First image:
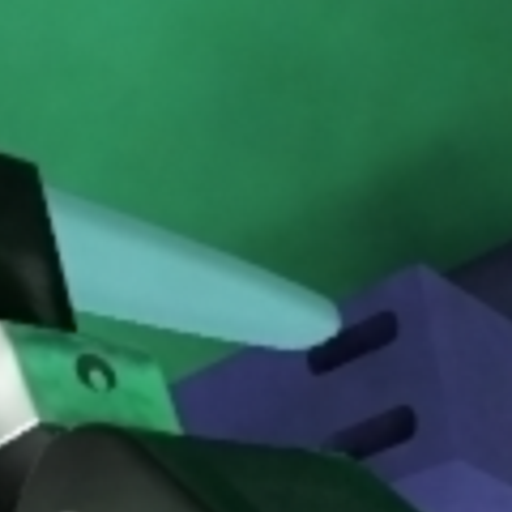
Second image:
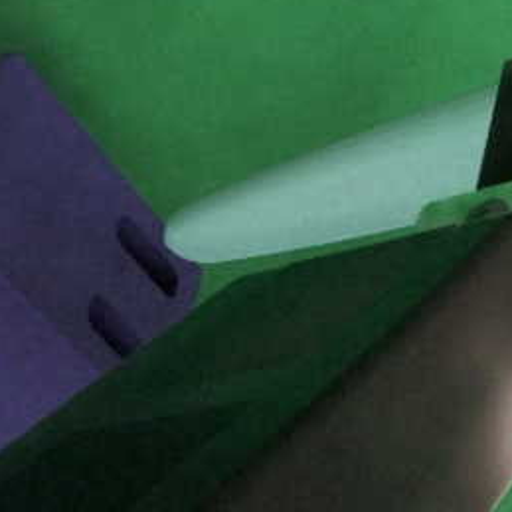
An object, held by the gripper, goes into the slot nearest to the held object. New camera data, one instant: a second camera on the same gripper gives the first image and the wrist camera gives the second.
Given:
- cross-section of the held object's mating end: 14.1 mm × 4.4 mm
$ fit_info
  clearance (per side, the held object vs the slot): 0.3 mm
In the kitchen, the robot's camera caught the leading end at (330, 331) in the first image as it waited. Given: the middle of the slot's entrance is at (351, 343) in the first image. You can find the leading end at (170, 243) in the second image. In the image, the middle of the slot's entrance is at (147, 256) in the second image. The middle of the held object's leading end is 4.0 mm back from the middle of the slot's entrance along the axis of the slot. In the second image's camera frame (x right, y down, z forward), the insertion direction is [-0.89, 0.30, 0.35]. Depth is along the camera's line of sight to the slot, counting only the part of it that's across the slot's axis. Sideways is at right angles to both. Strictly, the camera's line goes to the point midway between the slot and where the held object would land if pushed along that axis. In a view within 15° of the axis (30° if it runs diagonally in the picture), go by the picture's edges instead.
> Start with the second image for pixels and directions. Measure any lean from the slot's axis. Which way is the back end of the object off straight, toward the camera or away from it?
Toward the camera, by 8.6°.
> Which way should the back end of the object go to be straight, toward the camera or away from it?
Away from the camera, by 8.6°.
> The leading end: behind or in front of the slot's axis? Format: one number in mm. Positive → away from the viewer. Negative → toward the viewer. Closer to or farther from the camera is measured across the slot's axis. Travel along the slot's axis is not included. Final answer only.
0
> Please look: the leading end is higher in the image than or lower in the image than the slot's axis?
higher
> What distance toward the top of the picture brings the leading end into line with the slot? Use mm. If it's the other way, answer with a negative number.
-1
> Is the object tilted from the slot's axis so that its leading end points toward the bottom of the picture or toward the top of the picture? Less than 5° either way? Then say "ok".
ok
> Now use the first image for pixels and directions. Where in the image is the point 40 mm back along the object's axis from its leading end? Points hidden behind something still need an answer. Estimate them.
(102, 262)
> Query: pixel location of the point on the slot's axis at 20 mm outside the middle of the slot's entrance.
(256, 290)
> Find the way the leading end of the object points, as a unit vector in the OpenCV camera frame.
[0.78, 0.21, 0.59]
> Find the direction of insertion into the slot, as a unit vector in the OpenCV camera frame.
[0.73, 0.35, 0.59]
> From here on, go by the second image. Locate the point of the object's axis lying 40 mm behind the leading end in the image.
(412, 171)
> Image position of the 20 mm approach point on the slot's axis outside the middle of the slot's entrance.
(271, 219)
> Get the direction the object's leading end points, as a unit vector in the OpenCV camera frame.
[-0.82, 0.29, 0.49]
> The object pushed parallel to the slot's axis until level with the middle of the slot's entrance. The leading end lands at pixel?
(146, 250)
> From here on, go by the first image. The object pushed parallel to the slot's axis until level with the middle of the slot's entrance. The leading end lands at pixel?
(347, 341)
